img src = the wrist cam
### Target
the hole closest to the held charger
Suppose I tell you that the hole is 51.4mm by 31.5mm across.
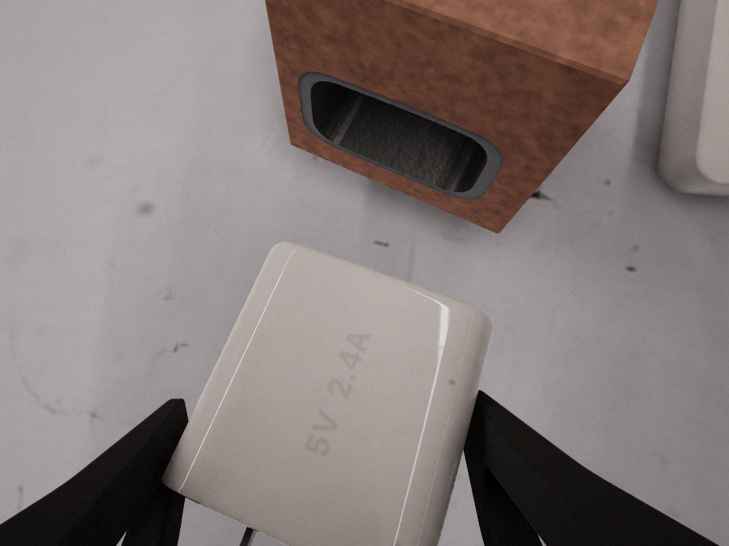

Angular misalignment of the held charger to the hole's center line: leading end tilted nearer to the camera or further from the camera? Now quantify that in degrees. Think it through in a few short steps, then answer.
If it were straight, the held charger would be seen about 76° from end-on
It's seen about 70° from end-on
Its tail end leans 76 - 70 = 6° nearer to the camera, so its leading end points further from the camera
Final answer: 6° further

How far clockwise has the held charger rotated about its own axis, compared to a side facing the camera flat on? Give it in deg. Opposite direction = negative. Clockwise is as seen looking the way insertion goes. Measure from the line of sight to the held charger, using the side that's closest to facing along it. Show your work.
Across its leading end, its midline runs from x=277, y=256 to x=485, y=331
Square to the camera, that would run from x=276, y=255 to x=484, y=333
So it's rolled about 2° anticlockwise
Final answer: -2

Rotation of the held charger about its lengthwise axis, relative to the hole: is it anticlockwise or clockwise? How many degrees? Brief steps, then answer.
Across its leading end, its midline runs from x=277, y=256 to x=485, y=331
Matched to the hole, that would run from x=277, y=255 to x=484, y=332
So it's rolled about 2° anticlockwise
Final answer: 2° anticlockwise

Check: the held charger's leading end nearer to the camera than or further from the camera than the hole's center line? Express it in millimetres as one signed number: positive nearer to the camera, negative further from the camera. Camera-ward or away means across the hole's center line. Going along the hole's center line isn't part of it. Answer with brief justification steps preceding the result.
Leading end at x=377, y=292, hole at x=392, y=140
Gap along the axis ≈ 46.0 mm
Pushed straight in, it lands at x=456, y=128
Its miss has a component of 37.2 px nearer to the camera
Scale that way ≈ 2.08 px/mm
Offset = 37.2 / 2.08 = 17.9 mm
Final answer: 17.9

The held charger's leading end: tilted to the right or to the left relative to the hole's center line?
Left

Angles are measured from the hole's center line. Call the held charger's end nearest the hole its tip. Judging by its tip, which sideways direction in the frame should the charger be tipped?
Right

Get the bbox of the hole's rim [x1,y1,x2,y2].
[310, 81, 487, 191]

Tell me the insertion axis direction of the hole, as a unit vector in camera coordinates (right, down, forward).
[0.45, -0.84, 0.29]

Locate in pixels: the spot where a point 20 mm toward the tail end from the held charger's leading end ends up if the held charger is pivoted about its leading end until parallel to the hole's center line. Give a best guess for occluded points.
x=337, y=377
